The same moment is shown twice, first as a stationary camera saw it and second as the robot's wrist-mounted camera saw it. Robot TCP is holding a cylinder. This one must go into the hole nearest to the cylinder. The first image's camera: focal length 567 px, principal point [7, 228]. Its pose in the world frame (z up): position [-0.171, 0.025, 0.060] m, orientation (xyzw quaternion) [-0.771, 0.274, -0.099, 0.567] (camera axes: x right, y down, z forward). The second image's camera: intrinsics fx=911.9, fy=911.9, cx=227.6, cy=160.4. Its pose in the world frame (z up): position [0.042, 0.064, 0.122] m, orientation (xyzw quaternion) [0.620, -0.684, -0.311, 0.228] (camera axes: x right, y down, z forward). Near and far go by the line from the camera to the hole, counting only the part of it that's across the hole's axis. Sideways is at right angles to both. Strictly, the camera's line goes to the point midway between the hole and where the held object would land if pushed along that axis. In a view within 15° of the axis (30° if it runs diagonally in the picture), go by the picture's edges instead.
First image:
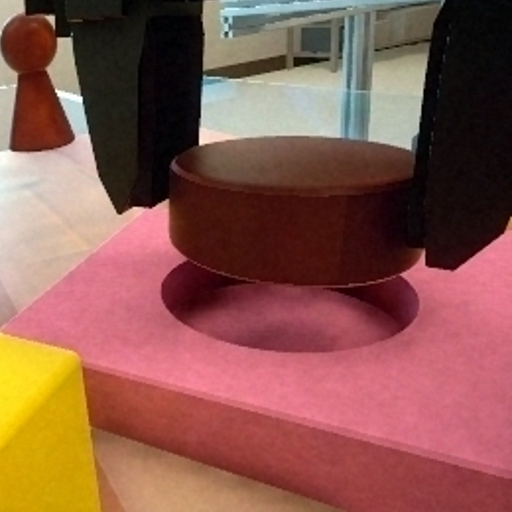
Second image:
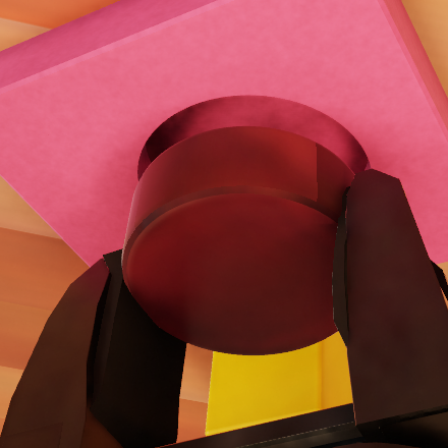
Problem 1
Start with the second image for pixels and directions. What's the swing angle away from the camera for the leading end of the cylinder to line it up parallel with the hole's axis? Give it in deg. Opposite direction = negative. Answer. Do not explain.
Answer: -4

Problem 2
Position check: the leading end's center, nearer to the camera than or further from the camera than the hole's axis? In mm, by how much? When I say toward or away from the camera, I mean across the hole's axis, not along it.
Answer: nearer, 2 mm

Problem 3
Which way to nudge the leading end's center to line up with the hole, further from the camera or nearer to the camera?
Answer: further

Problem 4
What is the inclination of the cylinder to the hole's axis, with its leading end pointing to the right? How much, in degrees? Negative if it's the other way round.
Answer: -1
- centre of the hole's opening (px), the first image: [278, 288]
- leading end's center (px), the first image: [284, 243]
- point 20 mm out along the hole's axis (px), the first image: [279, 189]
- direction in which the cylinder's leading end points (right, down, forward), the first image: [0.09, 0.94, 0.33]
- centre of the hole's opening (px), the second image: [254, 183]
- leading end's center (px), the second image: [250, 212]
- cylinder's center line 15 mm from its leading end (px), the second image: [246, 275]
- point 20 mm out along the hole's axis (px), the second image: [247, 268]
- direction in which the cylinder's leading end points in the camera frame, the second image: [0.05, -0.66, 0.75]
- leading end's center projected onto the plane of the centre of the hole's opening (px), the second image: [252, 177]
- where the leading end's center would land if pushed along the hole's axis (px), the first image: [284, 284]

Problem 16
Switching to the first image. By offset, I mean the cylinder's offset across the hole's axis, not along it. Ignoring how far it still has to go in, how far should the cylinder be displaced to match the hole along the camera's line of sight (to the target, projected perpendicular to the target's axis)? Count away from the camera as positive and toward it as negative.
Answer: -2 mm

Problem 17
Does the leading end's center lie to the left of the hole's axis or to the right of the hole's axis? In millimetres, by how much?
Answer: right, 1 mm

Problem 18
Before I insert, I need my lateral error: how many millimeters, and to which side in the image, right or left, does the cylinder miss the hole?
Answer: 1 mm, right
